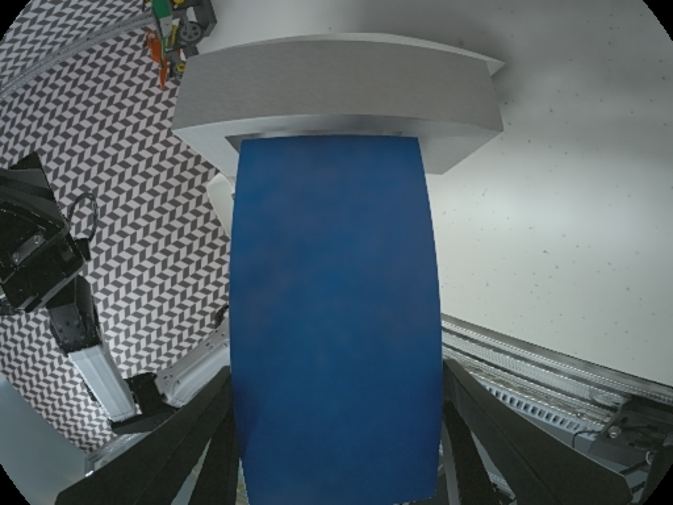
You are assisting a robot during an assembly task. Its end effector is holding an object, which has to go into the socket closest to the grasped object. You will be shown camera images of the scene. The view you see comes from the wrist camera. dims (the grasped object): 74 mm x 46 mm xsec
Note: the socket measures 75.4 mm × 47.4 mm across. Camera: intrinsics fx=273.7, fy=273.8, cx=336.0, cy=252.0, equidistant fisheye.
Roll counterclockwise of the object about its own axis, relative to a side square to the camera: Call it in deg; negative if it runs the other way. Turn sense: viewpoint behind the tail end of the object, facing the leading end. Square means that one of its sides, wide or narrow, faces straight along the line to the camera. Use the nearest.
-1
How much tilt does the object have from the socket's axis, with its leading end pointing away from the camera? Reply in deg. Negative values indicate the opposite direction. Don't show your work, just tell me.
11
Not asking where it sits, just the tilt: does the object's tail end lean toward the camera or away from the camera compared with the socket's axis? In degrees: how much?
Toward, 11°
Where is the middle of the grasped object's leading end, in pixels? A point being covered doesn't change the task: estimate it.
(329, 162)
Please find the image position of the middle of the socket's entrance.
(314, 151)
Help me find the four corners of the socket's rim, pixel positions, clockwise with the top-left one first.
(223, 136), (403, 131), (382, 166), (252, 169)
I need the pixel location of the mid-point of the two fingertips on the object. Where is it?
(339, 377)
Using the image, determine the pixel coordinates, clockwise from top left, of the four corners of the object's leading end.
(241, 139), (418, 136), (394, 183), (263, 186)
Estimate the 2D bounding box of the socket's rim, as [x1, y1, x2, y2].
[223, 131, 403, 169]
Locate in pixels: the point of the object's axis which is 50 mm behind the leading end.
(332, 266)
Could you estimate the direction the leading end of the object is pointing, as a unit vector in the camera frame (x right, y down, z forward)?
[-0.03, -0.98, 0.21]
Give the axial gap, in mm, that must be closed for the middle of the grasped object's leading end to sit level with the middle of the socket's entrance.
6.6 mm
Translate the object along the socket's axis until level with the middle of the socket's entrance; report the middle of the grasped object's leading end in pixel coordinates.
(329, 150)
